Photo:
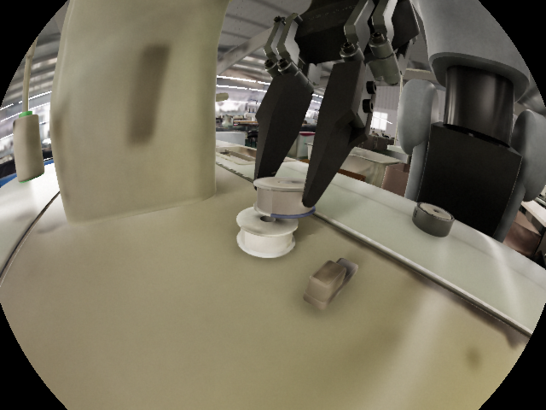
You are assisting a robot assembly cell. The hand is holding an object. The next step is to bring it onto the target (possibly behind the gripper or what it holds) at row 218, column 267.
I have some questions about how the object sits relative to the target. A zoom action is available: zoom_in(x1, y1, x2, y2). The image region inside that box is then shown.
zoom_in(200, 130, 340, 270)
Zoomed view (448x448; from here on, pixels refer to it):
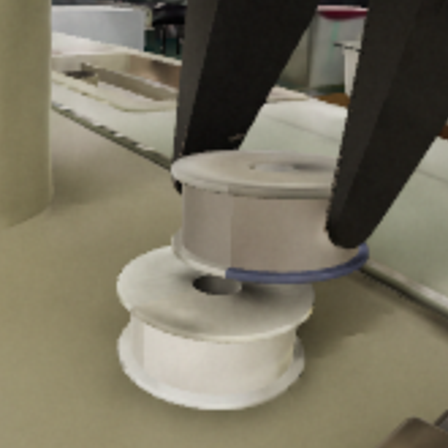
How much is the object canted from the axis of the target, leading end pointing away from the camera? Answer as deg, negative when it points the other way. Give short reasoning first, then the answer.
If it were straight, the object would be seen about 66° from end-on
It's seen about 72° from end-on
Its rear end leans 72 - 66 = 6° away from the camera, so its leading end points toward the camera
So: -6
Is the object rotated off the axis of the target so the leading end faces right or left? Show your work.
Leading end at [270, 248]
10 mm back along its center line: [273, 172]
If it were straight, that would be at [278, 174]
The difference has a component of 4.3 px left
At about 8.0 px/mm, that's 4.3 / 8.0 = 0.5 mm
Its rear end leans asin(0.5 / 10) = 3° that way, so its leading end points right
So: right
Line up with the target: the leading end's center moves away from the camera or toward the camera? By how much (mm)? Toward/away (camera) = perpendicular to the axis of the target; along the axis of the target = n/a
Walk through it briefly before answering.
Leading end at [270, 248], target at [217, 282]
Gap along the axis ≈ 4.3 mm
Pushed straight on, it lands at [266, 278]
Its miss has a component of 8.8 px away from the camera
Scale that way ≈ 3.47 px/mm
Offset = 8.8 / 3.47 = 2.5 mm
So: toward, 2.5 mm
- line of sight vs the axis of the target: 63°
